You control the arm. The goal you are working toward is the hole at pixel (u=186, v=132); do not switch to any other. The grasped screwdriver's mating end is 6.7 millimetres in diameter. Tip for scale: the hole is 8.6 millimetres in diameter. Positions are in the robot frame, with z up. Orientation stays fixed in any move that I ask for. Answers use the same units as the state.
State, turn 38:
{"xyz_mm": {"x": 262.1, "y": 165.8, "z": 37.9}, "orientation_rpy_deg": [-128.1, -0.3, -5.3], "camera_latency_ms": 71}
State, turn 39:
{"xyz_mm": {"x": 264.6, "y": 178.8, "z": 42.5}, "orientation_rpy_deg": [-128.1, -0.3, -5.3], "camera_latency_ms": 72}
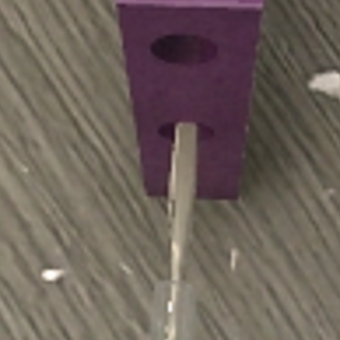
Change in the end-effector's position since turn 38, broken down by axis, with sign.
{"x": 2.5, "y": 13.0, "z": 4.6}

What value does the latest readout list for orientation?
[-128.1, -0.3, -5.3]

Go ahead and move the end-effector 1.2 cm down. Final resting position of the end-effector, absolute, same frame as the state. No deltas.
{"x": 264.6, "y": 178.8, "z": 30.5}
